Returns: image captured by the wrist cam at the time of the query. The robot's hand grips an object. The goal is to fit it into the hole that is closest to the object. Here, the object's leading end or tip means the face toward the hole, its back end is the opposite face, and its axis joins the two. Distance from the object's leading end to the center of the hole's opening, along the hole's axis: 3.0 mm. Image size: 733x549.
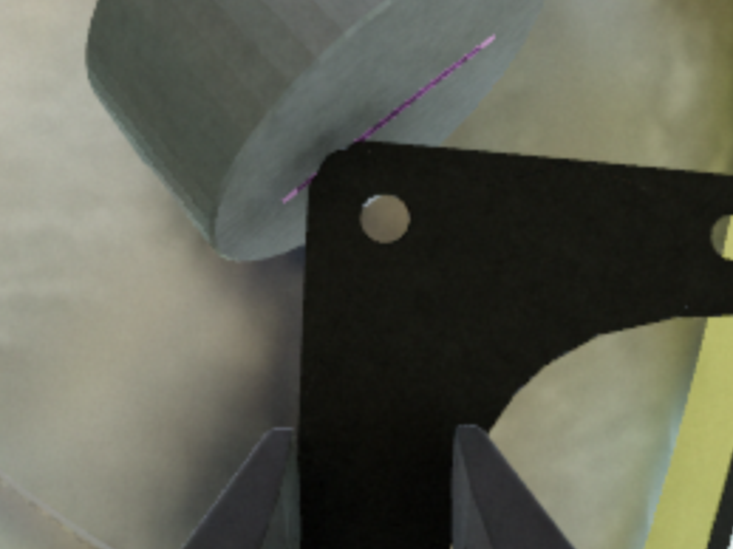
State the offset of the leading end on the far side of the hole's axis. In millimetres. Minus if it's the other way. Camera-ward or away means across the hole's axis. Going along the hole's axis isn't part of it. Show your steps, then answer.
Leading end at (327, 154), hole at (392, 115)
Gap along the axis ≈ 3.0 mm
Pushed straight in, it lands at (313, 139)
Its miss has a component of 35.0 px nearer to the camera
Scale that way ≈ 2.3 px/mm
Offset = 35.0 / 2.3 = 15.2 mm
Answer: -15.2
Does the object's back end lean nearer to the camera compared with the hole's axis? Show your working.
If it were straight, the object would be seen about 71° from end-on
It's seen about 78° from end-on
Its back end leans 78 - 71 = 7° further from the camera, so its leading end points nearer to the camera
Answer: no
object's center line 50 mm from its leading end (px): (582, 437)
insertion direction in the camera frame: [-0.64, -0.72, 0.28]
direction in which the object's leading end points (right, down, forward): [-0.66, -0.73, 0.17]
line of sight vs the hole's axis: 72 degrees
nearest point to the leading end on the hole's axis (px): (405, 128)
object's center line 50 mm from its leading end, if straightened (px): (583, 444)
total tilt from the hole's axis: 7 degrees
